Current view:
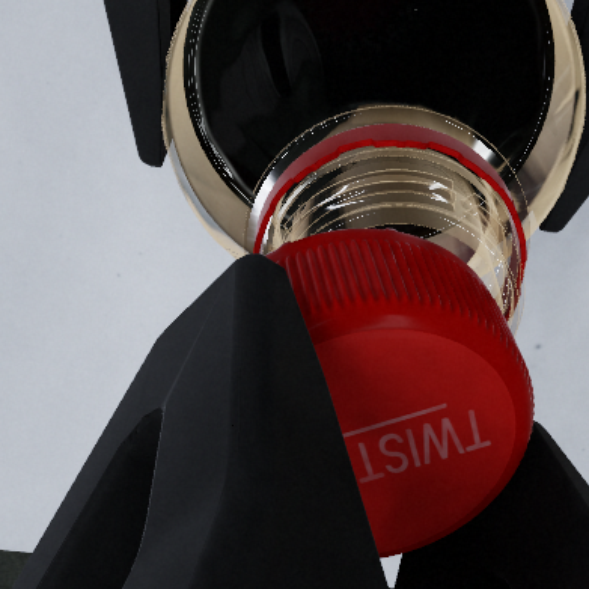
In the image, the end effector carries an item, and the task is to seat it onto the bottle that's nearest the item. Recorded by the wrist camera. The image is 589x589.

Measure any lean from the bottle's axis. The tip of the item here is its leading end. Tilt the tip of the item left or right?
Right
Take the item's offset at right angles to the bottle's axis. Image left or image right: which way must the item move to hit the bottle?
Image right
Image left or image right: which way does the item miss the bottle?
Image left
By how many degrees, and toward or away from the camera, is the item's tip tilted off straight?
3 degrees, toward the camera.
